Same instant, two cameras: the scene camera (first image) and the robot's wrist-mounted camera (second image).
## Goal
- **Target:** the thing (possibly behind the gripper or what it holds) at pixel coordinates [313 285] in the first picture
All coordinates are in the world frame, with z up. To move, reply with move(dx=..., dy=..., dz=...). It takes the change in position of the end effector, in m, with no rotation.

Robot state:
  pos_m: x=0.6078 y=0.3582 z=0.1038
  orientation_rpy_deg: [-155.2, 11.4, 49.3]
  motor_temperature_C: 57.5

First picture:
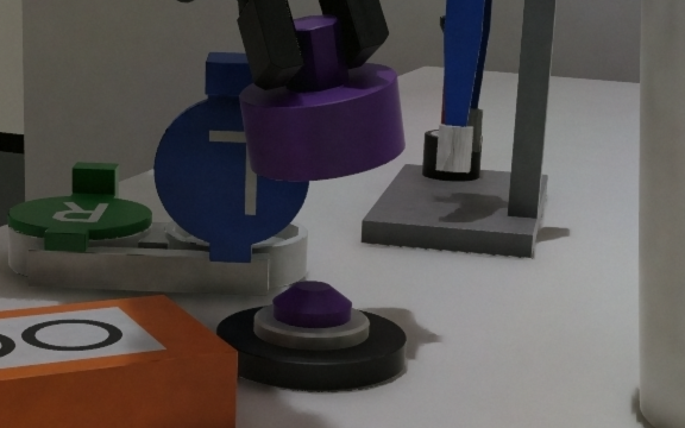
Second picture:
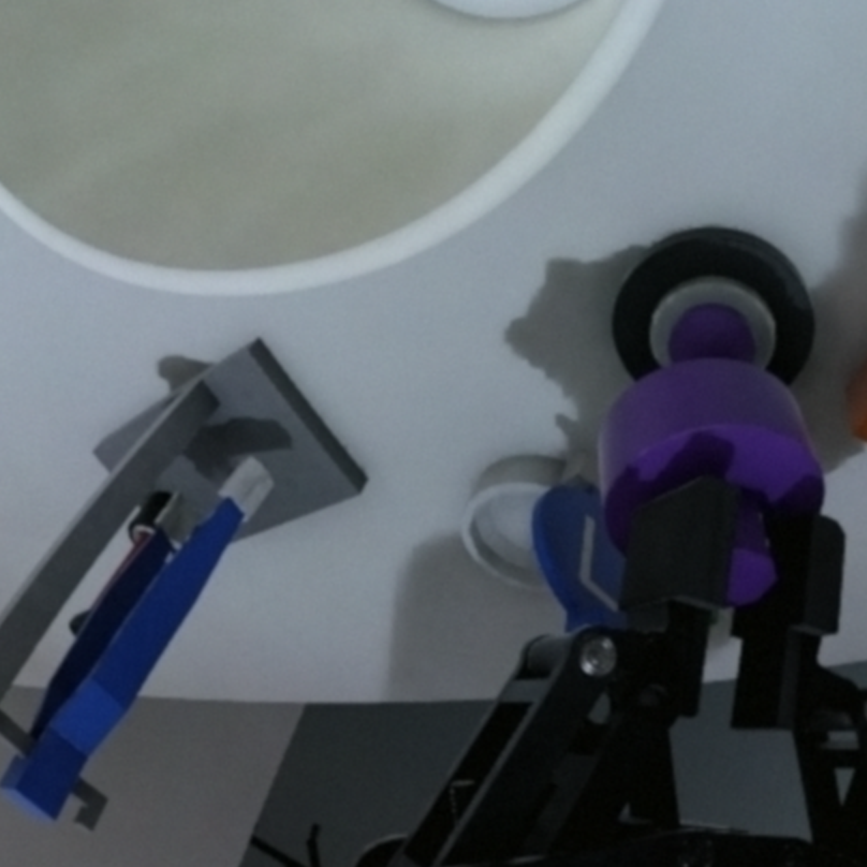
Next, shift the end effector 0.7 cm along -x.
move(dx=-0.0070, dy=0.0000, dz=0.0000)

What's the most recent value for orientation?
[-155.2, 11.4, 49.3]
